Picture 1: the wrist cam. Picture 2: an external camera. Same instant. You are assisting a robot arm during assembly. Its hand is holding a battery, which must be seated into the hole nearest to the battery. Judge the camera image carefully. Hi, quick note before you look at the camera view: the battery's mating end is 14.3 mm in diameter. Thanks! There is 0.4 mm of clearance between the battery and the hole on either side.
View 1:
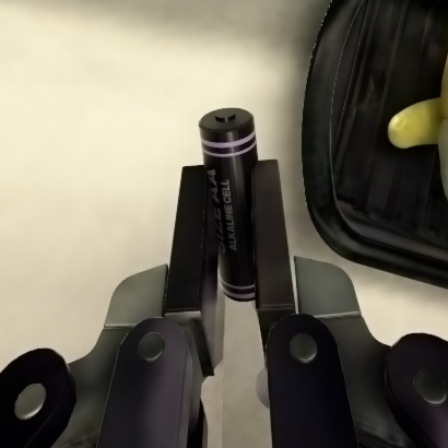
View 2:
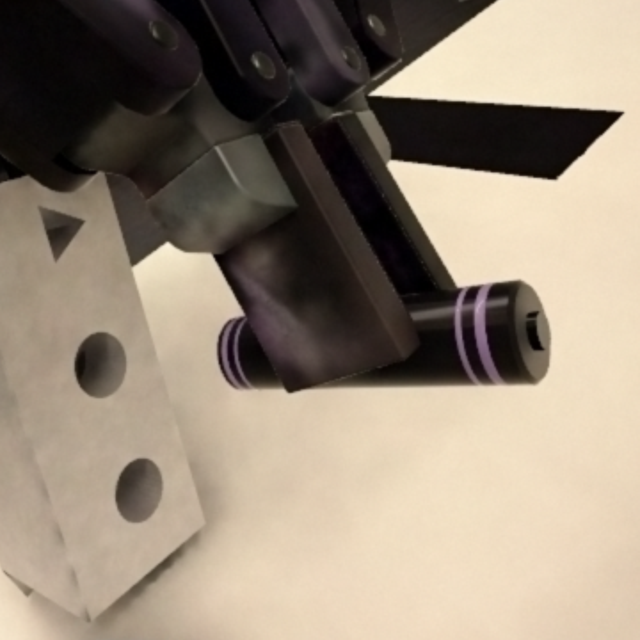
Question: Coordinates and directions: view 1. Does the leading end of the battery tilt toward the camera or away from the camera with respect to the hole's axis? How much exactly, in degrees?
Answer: Away, 5°
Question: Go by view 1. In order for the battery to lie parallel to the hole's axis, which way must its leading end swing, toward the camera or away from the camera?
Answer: Toward
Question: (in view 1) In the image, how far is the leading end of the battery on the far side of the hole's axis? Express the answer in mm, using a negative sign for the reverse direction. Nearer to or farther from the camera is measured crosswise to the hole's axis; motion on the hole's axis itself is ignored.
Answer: -0.5
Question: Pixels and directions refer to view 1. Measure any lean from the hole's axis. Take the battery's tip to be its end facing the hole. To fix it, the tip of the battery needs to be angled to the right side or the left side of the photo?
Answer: It needs to be angled to the left side.
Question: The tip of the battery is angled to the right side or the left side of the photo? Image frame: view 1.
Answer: It is angled to the right side.
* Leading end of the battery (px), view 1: x=245, y=282
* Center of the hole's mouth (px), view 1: x=281, y=386
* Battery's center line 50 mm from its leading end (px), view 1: x=224, y=114
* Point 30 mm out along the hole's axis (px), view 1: x=276, y=291
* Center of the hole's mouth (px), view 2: x=101, y=365
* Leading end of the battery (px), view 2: x=238, y=353
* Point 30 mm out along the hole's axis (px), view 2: x=198, y=372
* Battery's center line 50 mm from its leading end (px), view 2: x=540, y=330
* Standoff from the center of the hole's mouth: 33.4 mm
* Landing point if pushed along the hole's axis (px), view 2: x=127, y=349
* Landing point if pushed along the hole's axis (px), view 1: x=252, y=388
